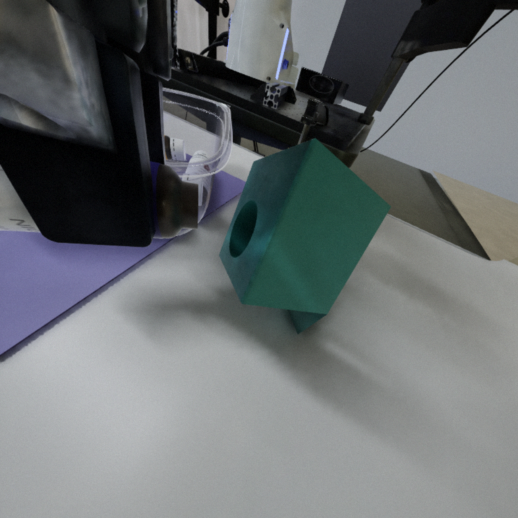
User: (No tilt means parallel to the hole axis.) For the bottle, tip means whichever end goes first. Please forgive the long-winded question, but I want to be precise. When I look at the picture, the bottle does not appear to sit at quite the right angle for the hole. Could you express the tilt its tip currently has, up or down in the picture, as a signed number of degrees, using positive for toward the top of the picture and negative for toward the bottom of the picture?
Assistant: +15°
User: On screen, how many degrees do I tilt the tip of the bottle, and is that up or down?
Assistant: 15°, down
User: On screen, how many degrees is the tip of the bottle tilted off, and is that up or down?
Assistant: 15°, up
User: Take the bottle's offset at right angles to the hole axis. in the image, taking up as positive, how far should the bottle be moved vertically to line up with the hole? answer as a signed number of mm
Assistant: -1.8 mm
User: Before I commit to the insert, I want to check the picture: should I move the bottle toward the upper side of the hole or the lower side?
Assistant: Move it toward the lower side in the picture.
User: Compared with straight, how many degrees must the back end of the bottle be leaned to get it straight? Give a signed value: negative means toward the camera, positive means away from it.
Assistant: -4°
